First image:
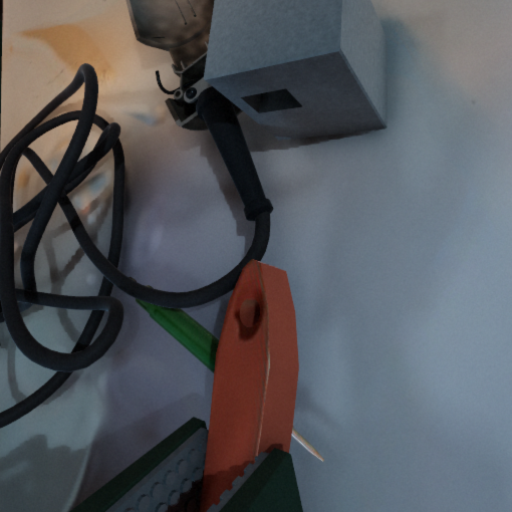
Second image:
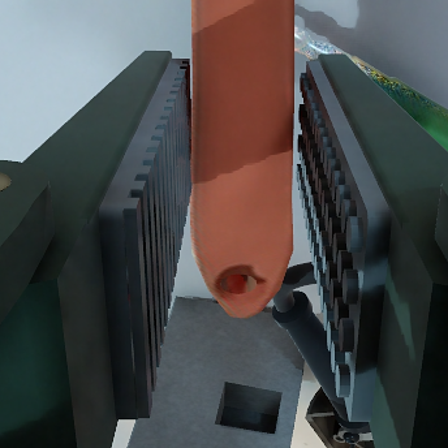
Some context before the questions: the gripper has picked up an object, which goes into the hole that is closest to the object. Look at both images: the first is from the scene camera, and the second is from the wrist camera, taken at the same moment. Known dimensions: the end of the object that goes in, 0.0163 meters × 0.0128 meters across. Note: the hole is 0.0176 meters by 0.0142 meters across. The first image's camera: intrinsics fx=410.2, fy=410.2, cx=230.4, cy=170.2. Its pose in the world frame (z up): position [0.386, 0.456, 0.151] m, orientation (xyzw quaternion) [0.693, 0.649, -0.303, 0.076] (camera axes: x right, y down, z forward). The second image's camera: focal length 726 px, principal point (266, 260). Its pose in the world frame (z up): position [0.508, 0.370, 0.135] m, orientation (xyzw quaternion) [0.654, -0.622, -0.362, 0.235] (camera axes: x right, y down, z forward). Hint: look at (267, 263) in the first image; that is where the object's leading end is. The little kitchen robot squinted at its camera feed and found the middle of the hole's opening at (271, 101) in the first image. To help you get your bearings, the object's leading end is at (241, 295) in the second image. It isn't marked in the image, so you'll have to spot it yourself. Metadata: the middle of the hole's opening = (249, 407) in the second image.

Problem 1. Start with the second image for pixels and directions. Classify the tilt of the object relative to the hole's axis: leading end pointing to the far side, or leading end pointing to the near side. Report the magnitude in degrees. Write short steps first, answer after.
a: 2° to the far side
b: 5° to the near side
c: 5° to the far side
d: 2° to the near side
Leading end at (241, 295)
50 mm back along its center line: (251, 149)
If it were straight, that would be at (249, 131)
The difference has a component of 16.7 px to the near side
At about 3.76 px/mm, that's 16.7 / 3.76 = 4.4 mm
Its back end leans asin(4.4 / 50) = 5° that way, so its leading end points to the far side
=> c

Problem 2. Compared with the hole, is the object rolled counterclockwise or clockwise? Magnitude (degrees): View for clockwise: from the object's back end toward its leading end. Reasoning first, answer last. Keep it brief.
Across its leading end, its midline runs from (229, 295) to (253, 295)
Matched to the hole, that would run from (229, 293) to (253, 297)
So it's rolled about 12° counterclockwise
=> Counterclockwise, 12°
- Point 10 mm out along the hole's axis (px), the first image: (269, 128)
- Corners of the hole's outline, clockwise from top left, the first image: (239, 97), (286, 88), (302, 106), (258, 113)
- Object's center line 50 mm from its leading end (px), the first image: (240, 451)
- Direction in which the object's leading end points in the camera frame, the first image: [0.17, -0.93, 0.33]
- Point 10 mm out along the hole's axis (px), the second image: (250, 391)
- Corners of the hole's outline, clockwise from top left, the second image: (224, 381), (282, 392), (274, 435), (214, 424)
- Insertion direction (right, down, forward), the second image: [-0.06, 0.63, 0.77]
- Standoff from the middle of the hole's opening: 55.2 mm
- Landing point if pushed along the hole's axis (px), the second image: (235, 407)
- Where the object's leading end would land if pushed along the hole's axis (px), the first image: (281, 99)
